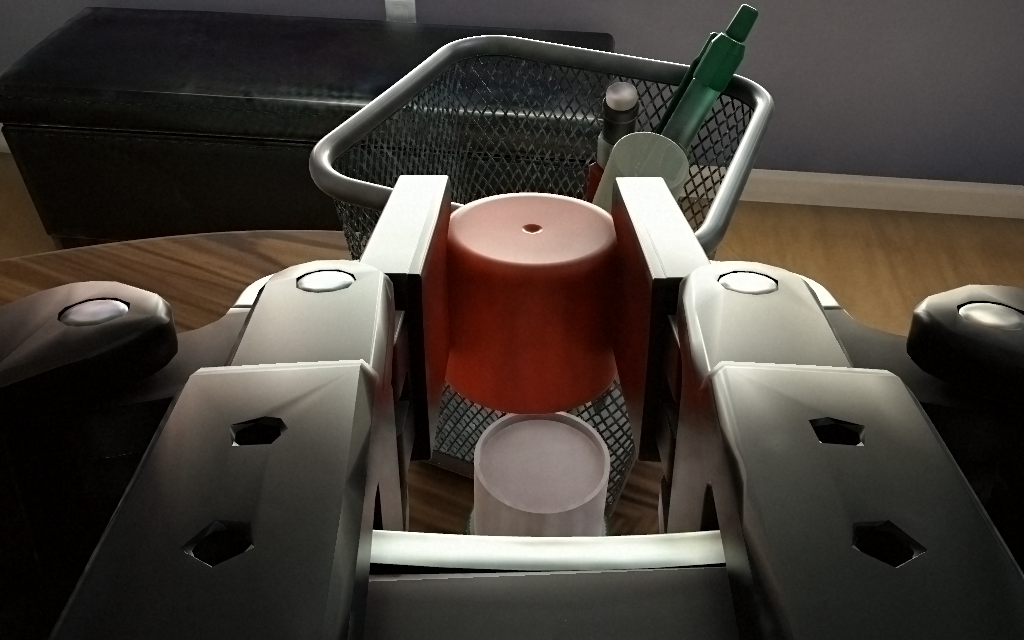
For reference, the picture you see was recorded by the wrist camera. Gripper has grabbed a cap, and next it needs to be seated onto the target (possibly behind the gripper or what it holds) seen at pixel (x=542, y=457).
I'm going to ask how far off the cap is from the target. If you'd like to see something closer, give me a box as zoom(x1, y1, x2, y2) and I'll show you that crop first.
zoom(300, 60, 880, 640)
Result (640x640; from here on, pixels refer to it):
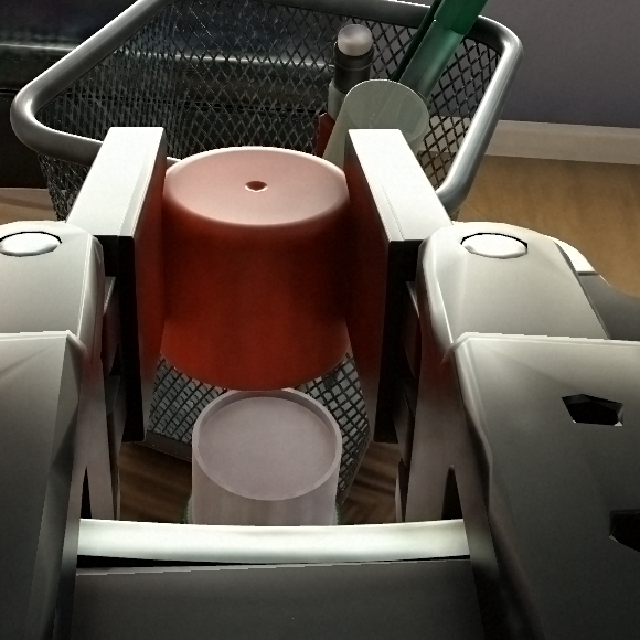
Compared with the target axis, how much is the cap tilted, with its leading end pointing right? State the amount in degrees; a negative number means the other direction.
1
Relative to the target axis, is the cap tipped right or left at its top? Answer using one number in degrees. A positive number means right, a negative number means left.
-1
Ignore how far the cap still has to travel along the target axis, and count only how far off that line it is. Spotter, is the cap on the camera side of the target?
Yes
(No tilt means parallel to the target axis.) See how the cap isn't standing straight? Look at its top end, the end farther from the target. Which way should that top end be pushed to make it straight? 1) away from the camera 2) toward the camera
2
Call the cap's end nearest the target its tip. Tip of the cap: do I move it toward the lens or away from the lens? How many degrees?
Away from the lens, 8°
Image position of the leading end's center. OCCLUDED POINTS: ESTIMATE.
x=252, y=331
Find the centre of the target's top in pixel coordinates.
x=267, y=438
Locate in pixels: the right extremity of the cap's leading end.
x=350, y=335
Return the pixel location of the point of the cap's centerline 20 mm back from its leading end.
x=255, y=196
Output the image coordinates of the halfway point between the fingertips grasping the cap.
x=255, y=205
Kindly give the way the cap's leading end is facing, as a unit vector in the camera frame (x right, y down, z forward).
[-0.01, 0.85, 0.53]
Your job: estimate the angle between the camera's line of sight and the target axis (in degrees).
41 degrees
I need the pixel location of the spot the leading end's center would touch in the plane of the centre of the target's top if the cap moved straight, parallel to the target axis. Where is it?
x=246, y=456
